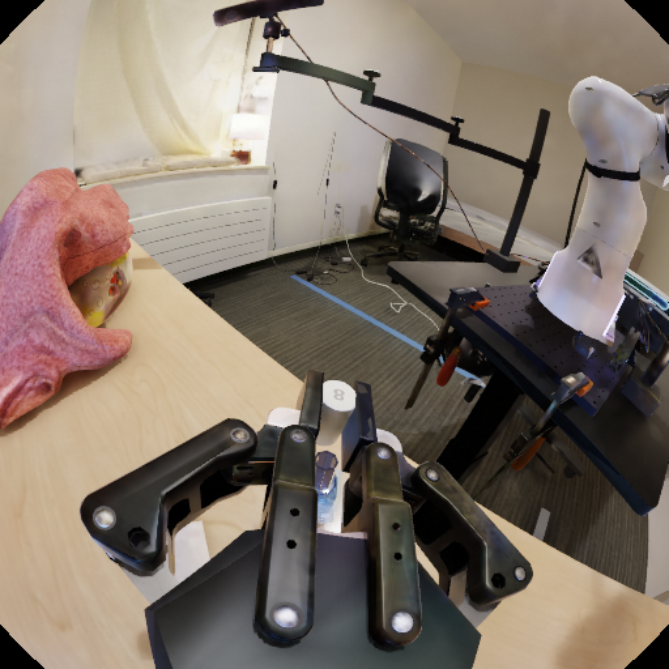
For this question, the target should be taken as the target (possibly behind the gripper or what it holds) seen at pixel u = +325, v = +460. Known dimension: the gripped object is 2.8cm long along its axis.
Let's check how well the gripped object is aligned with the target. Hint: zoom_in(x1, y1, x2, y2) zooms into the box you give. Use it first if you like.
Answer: zoom_in(240, 360, 380, 500)
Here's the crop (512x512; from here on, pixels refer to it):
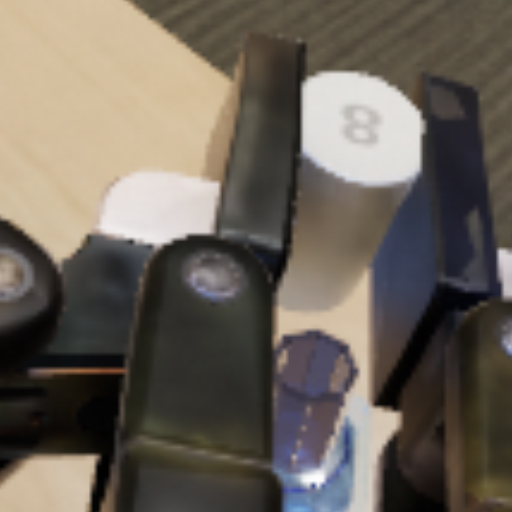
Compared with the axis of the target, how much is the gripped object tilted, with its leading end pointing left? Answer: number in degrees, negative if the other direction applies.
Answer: 9
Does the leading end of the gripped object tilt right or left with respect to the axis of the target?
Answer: left
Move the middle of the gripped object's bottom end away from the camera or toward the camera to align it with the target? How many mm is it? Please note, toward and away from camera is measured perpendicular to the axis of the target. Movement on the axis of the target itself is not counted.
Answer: toward, 0.6 mm
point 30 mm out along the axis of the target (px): (345, 246)
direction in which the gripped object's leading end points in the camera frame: [-0.30, 0.76, 0.58]
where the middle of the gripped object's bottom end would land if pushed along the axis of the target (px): (275, 353)
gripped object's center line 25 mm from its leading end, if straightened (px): (324, 127)
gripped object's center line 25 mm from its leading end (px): (354, 138)
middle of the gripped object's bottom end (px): (296, 256)
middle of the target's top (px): (313, 366)
